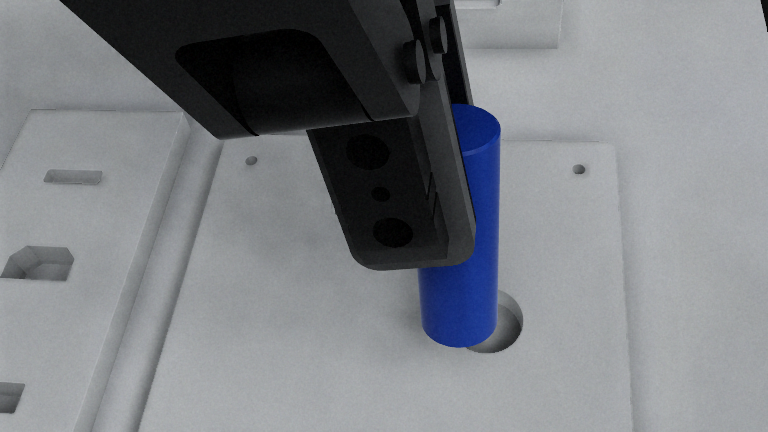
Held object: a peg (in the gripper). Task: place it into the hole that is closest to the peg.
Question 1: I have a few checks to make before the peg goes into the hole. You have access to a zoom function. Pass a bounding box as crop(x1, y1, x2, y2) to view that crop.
crop(340, 162, 610, 432)
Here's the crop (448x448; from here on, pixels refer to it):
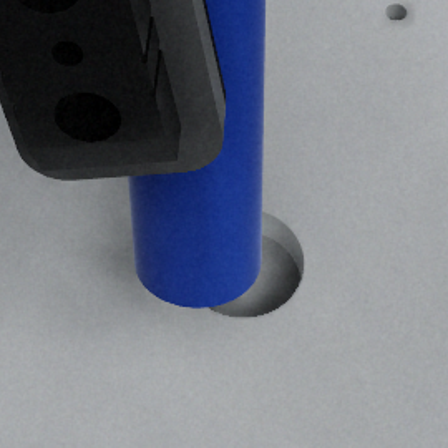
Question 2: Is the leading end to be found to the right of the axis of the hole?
No
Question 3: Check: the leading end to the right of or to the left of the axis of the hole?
Left
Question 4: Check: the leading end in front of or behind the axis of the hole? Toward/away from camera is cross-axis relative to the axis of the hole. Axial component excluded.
In front
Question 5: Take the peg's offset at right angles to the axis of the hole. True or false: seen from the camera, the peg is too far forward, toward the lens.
True
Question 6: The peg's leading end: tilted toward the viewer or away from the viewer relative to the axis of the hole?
Toward
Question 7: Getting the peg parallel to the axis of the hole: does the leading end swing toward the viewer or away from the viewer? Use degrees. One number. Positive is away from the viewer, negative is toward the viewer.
+15
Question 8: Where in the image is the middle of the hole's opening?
(241, 260)
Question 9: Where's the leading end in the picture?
(197, 261)
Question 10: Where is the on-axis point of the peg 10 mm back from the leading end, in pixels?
(195, 206)
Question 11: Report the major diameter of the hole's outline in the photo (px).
122
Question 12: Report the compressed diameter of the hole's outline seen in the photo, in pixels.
108
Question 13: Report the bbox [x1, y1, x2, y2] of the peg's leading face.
[134, 216, 260, 310]
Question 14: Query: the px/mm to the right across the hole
7.1
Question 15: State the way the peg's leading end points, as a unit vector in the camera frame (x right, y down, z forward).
[0.08, 0.76, 0.64]
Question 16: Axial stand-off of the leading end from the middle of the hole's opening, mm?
17 mm
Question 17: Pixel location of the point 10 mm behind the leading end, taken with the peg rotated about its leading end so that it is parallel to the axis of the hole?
(195, 224)
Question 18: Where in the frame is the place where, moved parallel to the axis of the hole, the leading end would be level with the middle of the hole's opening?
(200, 316)
